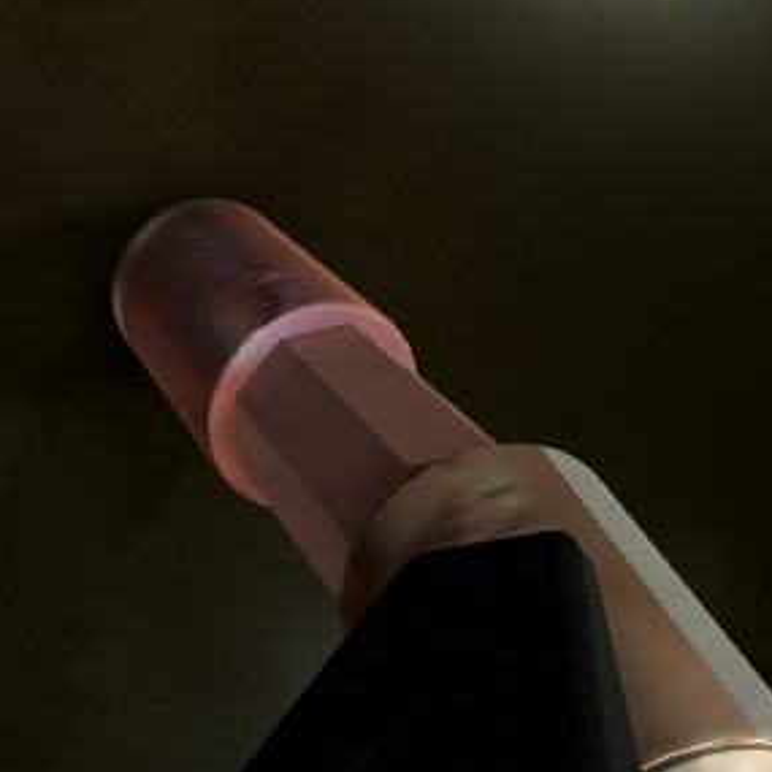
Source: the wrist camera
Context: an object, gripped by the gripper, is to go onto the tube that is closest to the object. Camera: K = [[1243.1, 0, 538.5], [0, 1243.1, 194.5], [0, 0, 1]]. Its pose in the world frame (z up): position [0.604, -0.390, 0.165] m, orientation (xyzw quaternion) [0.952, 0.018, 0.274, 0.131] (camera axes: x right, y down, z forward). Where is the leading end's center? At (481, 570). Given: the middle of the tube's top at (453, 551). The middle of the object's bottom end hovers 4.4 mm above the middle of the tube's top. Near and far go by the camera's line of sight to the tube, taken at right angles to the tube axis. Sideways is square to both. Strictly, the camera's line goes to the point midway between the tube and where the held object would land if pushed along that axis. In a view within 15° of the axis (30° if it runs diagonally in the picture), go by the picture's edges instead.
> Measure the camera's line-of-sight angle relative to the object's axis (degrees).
42 deg
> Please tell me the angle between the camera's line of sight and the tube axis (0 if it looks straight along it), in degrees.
42 deg
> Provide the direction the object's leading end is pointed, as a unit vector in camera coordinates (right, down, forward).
[-0.39, -0.34, 0.86]
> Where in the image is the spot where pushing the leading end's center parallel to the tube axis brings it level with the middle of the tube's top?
(458, 546)
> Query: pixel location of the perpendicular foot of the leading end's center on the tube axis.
(476, 575)
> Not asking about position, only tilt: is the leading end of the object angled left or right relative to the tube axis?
Right
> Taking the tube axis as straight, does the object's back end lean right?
No
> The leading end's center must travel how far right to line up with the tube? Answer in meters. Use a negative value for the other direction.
-0.0007
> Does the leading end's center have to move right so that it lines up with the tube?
No
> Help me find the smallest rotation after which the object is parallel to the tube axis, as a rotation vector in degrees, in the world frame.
[-5, 8, 0]
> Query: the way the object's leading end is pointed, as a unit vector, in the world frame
[0.13, 0.08, -0.99]
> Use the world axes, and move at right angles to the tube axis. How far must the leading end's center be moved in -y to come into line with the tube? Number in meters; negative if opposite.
0.0004
